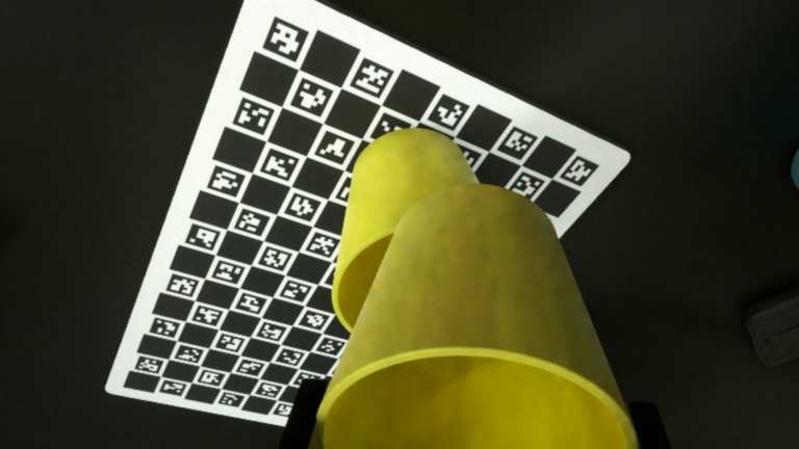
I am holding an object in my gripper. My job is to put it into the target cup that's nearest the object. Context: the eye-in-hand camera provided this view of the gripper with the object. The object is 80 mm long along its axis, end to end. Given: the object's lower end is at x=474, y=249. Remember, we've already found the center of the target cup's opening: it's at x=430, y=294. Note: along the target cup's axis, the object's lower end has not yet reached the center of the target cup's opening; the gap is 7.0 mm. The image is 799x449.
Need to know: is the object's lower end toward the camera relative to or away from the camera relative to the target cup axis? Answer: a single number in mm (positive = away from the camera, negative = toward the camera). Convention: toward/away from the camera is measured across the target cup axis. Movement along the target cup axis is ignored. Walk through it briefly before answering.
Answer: Leading end at x=474, y=249, target cup at x=430, y=294
Gap along the axis ≈ 7.0 mm
Pushed straight in, it lands at x=470, y=236
Its miss has a component of 48.4 px toward the camera
Scale that way ≈ 1.83 px/mm
Offset = 48.4 / 1.83 = 26.4 mm
=> -26.4
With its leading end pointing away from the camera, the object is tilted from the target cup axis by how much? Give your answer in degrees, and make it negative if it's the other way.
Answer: 6
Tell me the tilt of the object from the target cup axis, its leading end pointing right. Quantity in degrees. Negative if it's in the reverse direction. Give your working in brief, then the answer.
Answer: Leading end at x=474, y=249
50 mm back along its center line: x=472, y=359
If it were straight, that would be at x=506, y=366
The difference has a component of 32.1 px left
At about 3.48 px/mm, that's 32.1 / 3.48 = 9.2 mm
Its tail end leans asin(9.2 / 50) = 11° that way, so its leading end points right
=> 11
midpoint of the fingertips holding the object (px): x=471, y=386
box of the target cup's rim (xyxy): [338, 225, 521, 350]
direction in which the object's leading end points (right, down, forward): [0.12, -0.60, 0.79]
